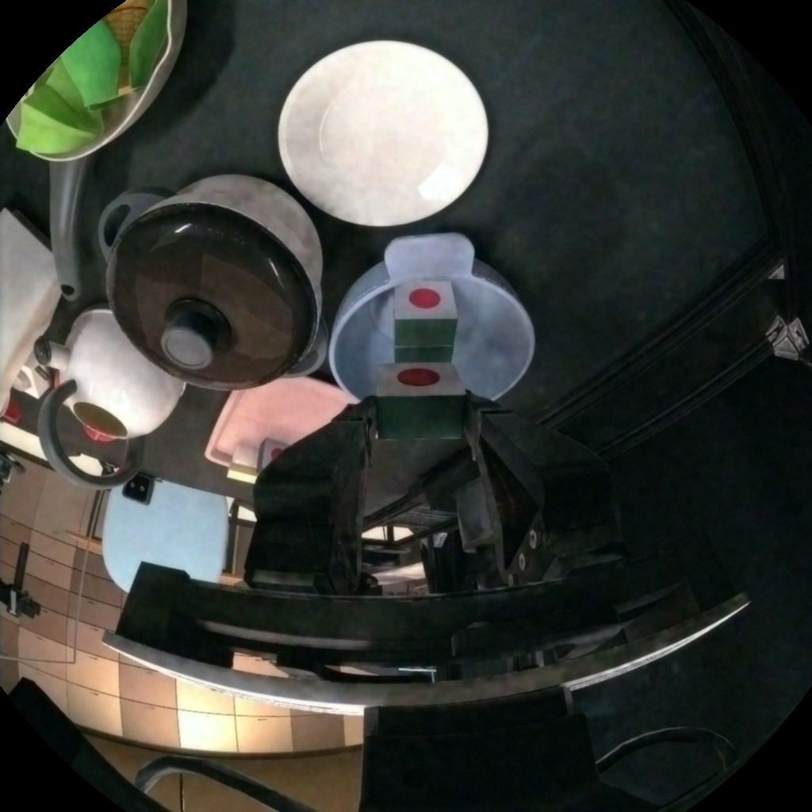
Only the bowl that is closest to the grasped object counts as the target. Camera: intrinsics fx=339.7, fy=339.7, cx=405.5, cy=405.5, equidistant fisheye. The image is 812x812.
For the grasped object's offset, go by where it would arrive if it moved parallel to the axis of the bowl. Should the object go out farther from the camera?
Yes

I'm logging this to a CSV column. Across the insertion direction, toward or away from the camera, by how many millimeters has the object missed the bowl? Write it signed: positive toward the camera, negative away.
14.3

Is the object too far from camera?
No

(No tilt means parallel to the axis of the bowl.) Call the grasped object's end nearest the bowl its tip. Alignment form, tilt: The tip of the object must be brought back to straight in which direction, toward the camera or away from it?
The tip must be brought back 27° toward the camera.

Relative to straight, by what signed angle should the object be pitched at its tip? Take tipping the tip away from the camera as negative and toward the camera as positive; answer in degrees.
+27°

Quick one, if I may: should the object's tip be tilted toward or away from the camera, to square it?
Toward

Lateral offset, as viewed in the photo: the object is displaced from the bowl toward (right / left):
Left

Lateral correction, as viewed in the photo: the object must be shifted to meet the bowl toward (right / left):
Right

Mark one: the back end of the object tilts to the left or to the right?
right
